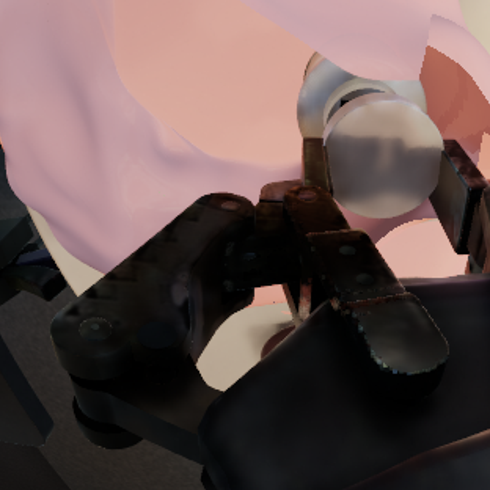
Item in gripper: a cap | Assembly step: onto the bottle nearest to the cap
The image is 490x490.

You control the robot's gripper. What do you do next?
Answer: It's lined up and straight, so slide it straight on.
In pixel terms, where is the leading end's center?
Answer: [379, 150]
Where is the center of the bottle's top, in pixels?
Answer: [366, 128]
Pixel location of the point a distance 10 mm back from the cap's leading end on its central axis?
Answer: [382, 159]
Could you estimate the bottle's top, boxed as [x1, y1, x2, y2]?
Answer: [326, 88, 407, 166]
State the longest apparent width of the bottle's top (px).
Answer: 82 px
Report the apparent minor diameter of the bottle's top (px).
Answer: 78 px
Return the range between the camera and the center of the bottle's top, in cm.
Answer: 19.5 cm
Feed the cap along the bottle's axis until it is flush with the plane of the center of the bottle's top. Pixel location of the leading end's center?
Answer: [372, 130]
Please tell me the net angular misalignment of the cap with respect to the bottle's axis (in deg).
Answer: 1°
